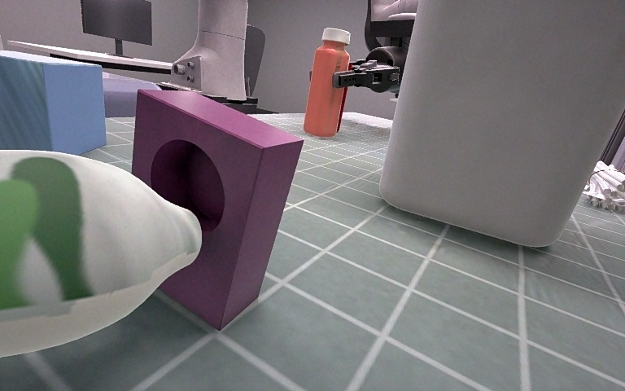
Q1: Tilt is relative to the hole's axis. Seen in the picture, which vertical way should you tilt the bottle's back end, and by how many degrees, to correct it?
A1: Down, 17°
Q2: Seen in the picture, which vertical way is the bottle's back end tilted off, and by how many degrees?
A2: Up, 17°
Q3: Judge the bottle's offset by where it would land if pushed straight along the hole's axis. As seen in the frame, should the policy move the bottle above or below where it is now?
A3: Above
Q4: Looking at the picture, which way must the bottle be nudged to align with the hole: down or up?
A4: Up
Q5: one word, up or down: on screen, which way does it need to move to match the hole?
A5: up
